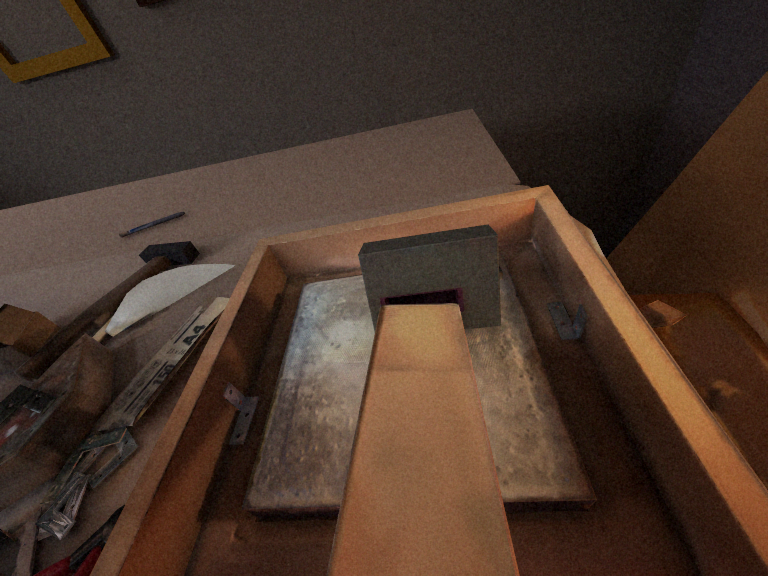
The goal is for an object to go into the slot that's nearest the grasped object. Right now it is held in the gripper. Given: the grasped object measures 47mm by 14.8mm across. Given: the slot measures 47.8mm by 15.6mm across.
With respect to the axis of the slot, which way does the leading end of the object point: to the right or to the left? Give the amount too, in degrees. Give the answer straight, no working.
0°
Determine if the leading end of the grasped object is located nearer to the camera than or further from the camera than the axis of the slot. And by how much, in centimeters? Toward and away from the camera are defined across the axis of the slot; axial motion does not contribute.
nearer, 0.16 cm
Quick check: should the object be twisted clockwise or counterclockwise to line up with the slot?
counterclockwise
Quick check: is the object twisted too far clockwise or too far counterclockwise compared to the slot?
clockwise
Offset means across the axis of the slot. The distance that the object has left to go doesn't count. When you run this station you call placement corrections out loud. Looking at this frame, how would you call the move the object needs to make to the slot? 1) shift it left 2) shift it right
2
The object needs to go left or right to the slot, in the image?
Right
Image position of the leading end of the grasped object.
(419, 313)
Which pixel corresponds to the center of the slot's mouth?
(421, 304)
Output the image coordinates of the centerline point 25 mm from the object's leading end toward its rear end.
(419, 336)
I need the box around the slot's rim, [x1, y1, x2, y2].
[384, 289, 459, 319]
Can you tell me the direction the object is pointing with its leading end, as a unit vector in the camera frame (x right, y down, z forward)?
[0.08, -0.41, 0.91]
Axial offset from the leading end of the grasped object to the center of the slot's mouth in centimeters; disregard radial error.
1.54 cm
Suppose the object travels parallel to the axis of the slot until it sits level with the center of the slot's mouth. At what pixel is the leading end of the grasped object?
(418, 302)
